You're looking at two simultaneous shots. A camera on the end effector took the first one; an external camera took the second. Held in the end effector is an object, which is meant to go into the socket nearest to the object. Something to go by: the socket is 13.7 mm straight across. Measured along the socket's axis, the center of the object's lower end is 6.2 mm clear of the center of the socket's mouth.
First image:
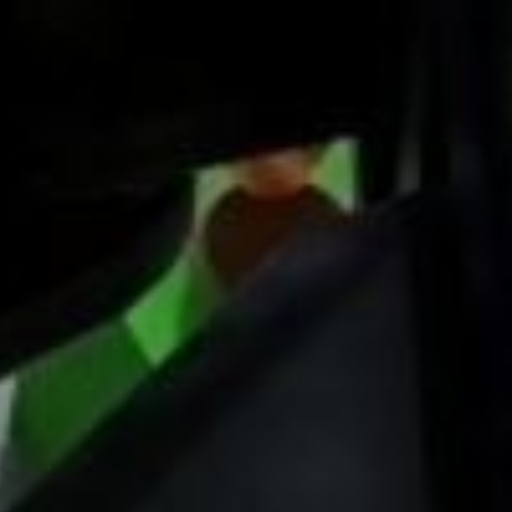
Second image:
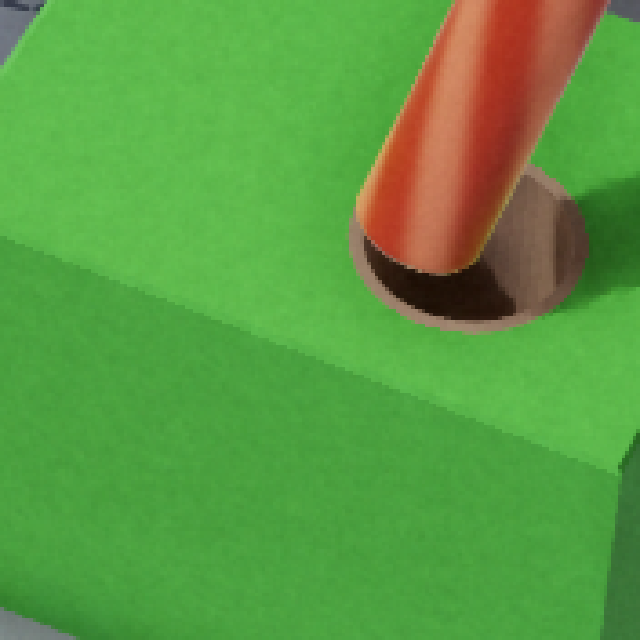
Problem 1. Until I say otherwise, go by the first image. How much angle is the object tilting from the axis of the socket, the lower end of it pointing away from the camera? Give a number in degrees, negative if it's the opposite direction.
+22

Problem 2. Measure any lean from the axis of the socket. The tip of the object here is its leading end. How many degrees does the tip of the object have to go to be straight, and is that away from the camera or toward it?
22°, toward the camera

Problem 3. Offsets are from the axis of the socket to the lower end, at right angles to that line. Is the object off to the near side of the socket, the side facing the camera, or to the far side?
far

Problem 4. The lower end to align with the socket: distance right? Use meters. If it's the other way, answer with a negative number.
+0.003

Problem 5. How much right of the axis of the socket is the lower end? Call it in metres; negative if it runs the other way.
-0.003
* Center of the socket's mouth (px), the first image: (281, 244)
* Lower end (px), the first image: (270, 148)
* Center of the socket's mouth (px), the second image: (468, 239)
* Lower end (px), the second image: (416, 231)
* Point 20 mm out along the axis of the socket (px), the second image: (486, 33)
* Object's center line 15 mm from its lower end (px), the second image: (505, 54)
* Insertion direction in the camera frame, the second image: [-0.03, 0.60, 0.80]
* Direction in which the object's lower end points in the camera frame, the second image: [-0.35, 0.70, 0.62]
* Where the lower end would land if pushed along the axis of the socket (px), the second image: (411, 293)
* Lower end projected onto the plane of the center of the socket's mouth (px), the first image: (260, 186)
